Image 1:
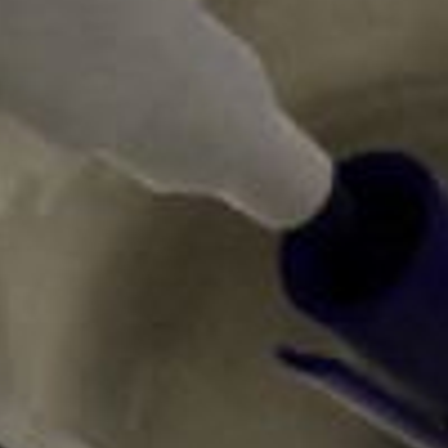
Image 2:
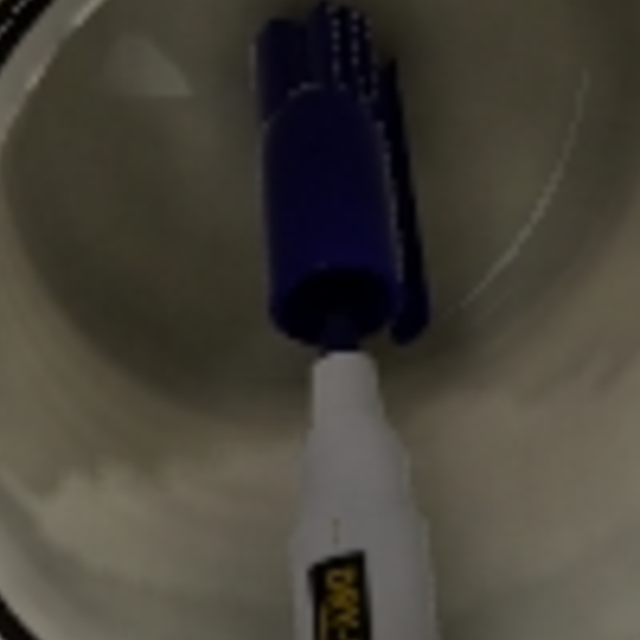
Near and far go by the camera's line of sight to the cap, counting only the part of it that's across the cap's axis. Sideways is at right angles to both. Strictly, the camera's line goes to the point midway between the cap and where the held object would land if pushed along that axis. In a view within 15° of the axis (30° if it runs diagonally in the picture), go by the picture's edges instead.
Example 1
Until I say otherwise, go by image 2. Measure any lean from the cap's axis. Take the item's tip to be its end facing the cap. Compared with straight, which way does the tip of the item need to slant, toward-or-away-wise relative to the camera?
Away from the camera
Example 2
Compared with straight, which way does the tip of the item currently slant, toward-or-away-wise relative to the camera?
Toward the camera
